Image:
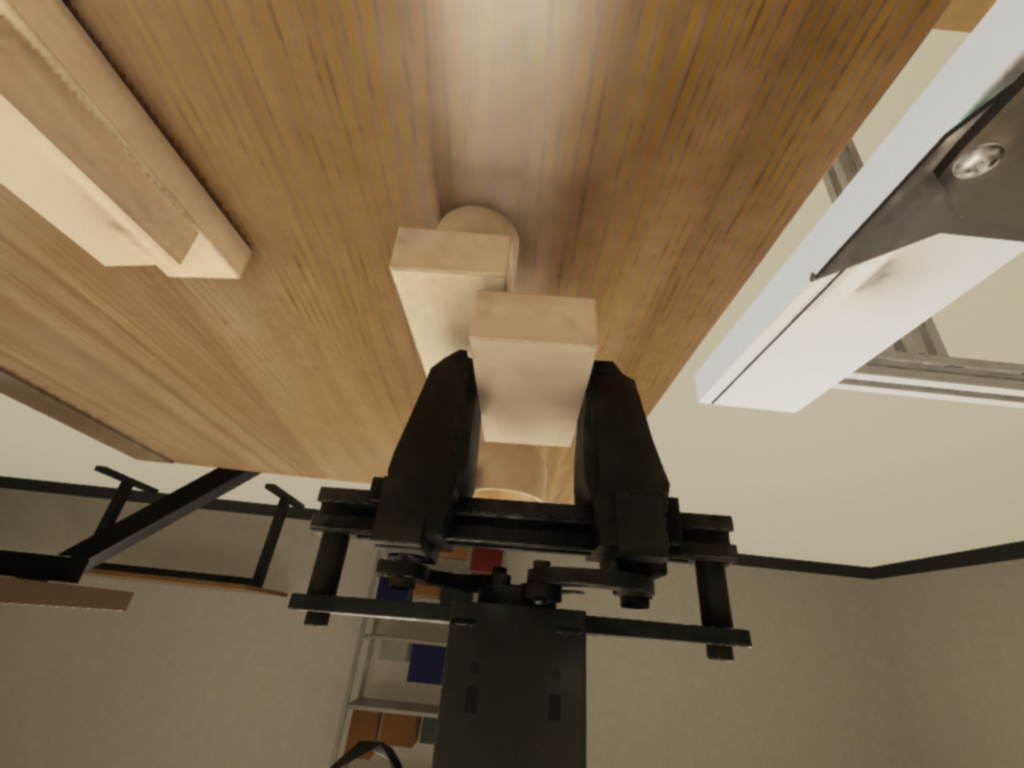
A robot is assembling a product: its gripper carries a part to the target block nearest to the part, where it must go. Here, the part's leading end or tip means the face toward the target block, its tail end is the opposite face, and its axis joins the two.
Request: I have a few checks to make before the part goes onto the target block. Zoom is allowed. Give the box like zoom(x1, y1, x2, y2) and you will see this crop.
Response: zoom(330, 60, 850, 580)
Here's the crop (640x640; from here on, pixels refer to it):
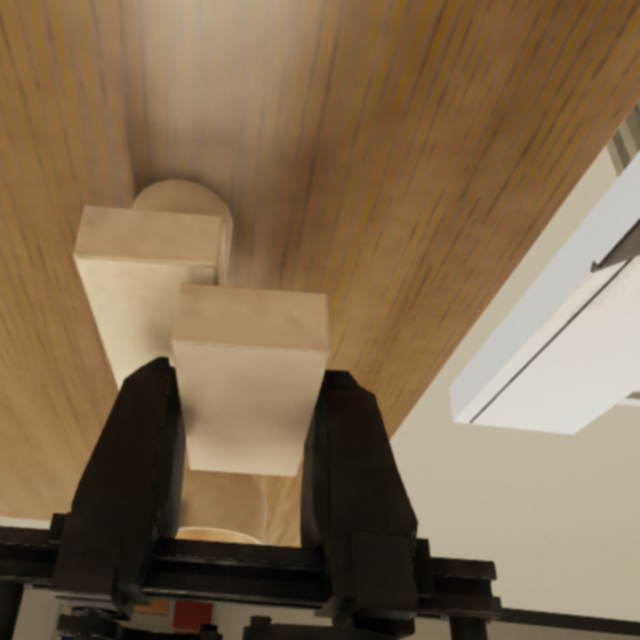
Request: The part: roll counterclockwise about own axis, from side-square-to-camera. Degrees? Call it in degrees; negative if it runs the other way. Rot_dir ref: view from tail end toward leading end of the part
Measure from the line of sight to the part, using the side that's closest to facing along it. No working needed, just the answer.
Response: 0
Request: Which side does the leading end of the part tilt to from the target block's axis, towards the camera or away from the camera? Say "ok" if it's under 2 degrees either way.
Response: ok
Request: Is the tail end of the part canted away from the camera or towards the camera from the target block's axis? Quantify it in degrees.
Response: 1 degree towards
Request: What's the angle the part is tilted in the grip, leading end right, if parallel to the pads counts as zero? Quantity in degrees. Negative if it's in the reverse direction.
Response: 0
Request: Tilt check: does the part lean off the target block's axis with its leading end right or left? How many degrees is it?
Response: 1 degree left
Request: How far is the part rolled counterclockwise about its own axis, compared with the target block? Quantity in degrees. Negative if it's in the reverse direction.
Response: -1
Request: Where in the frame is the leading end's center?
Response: (248, 371)
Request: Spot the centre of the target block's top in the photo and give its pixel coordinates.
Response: (160, 346)
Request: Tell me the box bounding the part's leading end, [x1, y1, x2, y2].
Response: [179, 282, 329, 431]
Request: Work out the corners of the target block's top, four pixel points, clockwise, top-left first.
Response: (67, 254), (220, 263), (225, 409), (121, 401)
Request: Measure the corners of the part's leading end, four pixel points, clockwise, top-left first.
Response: (179, 282), (329, 290), (295, 431), (194, 425)
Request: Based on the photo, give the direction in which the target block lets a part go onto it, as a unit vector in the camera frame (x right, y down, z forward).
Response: [0.09, -0.87, 0.48]
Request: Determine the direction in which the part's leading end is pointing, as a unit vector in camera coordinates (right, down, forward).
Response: [0.08, -0.86, 0.50]
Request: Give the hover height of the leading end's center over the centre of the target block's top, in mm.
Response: 4
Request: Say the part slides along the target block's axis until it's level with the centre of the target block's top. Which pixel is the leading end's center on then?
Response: (249, 356)
